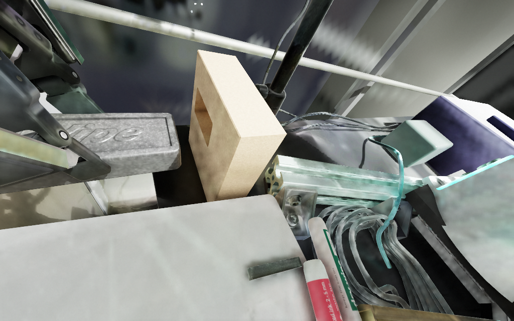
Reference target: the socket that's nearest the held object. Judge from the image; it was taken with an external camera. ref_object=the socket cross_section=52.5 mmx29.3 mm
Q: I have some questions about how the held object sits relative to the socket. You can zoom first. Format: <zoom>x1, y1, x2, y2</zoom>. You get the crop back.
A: <zoom>70, 50, 270, 250</zoom>
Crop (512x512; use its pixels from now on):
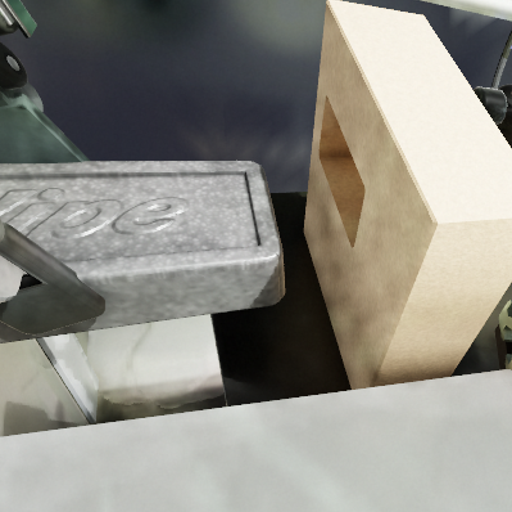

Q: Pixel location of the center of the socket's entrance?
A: [339, 170]

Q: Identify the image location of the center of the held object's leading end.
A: [276, 231]

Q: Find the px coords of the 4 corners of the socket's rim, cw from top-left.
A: [325, 91], [366, 191], [352, 251], [318, 155]

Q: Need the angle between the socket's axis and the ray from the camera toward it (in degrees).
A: 75°

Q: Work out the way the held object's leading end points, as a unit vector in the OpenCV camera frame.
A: [0.87, -0.13, 0.47]

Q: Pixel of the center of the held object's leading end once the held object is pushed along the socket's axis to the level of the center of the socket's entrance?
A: [331, 227]

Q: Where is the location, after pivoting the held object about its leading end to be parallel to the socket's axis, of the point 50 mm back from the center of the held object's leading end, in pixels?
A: [114, 242]

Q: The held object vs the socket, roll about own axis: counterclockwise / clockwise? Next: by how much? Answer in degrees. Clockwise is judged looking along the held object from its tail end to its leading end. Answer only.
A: 0°

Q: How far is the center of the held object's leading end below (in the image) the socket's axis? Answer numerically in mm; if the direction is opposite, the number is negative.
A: 21

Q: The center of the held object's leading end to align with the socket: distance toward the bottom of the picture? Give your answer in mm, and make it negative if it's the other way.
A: -21

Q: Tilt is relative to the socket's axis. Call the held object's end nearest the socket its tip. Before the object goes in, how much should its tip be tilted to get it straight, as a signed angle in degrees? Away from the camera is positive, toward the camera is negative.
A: +2°

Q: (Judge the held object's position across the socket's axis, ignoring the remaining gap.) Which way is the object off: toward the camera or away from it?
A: Away from the camera, 19 mm.

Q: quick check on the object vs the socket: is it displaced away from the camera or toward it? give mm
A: away from the camera, 19 mm
